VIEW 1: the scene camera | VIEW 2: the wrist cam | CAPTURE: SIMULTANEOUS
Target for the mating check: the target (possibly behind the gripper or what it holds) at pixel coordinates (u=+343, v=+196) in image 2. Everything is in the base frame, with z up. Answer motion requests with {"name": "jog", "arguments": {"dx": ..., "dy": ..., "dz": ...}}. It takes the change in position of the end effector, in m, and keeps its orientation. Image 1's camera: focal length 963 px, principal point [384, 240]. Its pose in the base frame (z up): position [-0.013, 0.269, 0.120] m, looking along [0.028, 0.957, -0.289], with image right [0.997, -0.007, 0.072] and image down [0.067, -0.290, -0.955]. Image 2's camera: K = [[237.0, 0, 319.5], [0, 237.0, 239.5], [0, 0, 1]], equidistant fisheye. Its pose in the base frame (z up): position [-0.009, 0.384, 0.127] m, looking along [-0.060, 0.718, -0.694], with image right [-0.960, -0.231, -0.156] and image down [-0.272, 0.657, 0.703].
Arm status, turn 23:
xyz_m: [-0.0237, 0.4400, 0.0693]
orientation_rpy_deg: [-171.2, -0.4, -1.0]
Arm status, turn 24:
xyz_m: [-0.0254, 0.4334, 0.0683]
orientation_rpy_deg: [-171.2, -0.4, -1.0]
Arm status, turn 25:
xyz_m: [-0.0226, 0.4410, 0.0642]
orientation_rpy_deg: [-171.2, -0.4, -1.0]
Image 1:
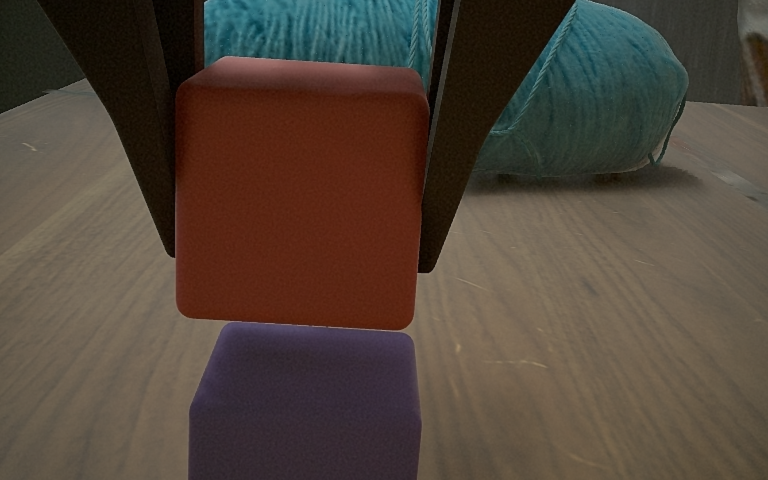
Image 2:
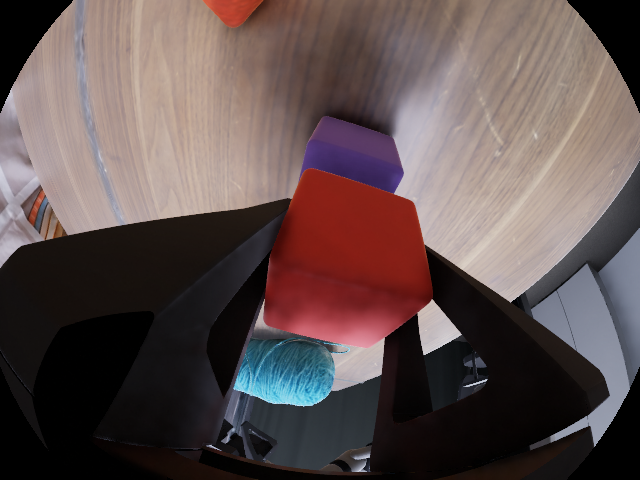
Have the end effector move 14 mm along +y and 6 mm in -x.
{"name": "jog", "arguments": {"dx": -0.0060, "dy": 0.0140, "dz": 0.0000}}
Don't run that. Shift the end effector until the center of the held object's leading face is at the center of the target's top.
{"name": "jog", "arguments": {"dx": 0.0028, "dy": -0.0021, "dz": -0.0141}}
